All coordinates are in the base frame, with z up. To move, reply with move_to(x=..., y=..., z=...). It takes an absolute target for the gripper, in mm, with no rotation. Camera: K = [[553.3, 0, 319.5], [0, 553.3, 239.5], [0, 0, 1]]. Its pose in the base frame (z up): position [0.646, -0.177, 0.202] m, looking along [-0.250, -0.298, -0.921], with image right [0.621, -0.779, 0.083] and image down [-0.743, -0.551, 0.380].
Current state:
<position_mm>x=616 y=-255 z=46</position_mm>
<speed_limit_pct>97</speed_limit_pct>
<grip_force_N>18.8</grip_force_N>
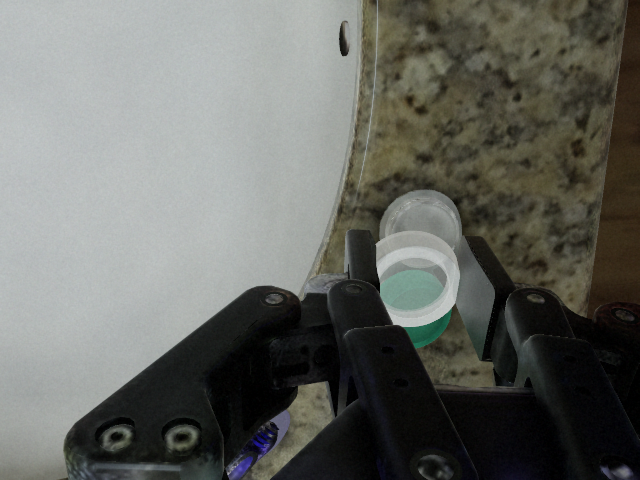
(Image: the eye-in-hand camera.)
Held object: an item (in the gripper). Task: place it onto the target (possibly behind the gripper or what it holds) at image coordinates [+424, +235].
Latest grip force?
18.8 N
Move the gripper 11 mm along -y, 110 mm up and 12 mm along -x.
move_to(x=604, y=-266, z=156)
